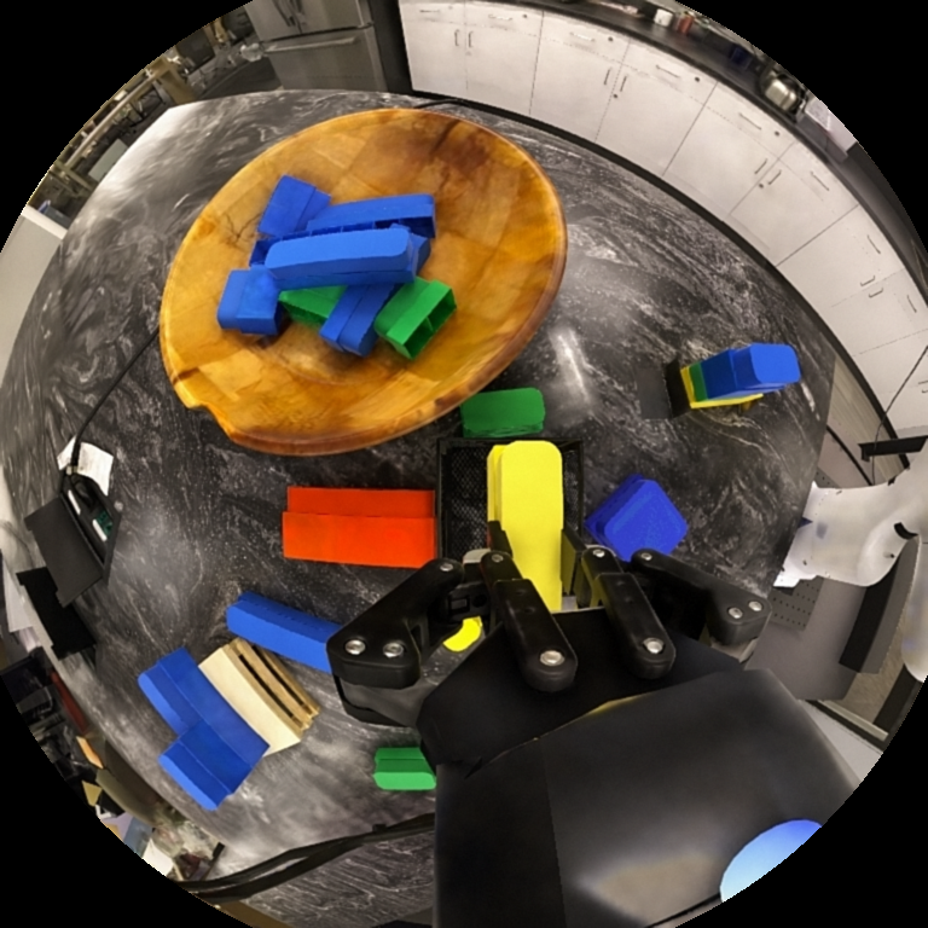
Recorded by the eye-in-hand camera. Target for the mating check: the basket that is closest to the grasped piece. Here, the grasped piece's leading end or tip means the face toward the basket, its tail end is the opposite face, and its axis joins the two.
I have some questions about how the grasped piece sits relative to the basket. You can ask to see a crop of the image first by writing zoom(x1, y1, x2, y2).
zoom(330, 360, 610, 640)
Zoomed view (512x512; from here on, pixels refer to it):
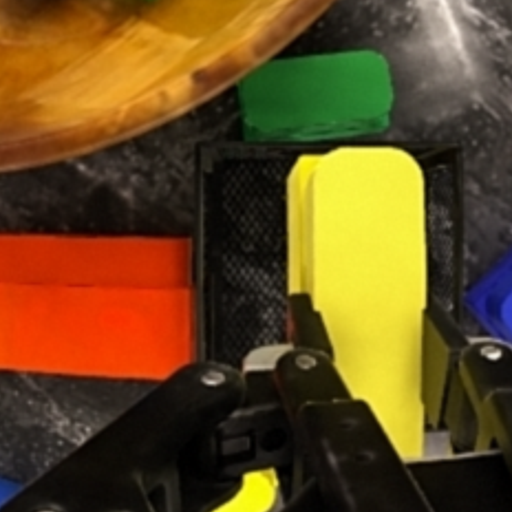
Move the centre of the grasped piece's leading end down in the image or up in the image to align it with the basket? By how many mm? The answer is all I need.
5.8 mm up
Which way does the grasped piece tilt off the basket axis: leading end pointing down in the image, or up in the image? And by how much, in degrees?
4 degrees down
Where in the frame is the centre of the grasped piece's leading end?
[335, 315]
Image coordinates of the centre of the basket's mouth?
[332, 293]
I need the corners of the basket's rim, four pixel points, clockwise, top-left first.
[200, 145], [457, 145], [453, 426], [202, 434]
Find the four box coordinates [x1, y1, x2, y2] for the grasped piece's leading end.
[287, 174, 378, 453]
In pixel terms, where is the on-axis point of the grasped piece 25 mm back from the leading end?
[348, 321]
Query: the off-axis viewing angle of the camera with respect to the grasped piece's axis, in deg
10
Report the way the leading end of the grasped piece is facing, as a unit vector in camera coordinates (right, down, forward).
[-0.02, 0.12, 0.99]
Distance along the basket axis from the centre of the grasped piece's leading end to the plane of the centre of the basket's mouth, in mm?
Can't tell exactly when looking along the axis: about 13 to 38 mm. A look from the side would help.
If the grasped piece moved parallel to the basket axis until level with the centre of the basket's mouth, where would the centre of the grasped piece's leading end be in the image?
[329, 309]
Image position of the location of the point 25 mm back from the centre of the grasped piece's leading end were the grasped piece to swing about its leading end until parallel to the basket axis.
[345, 328]
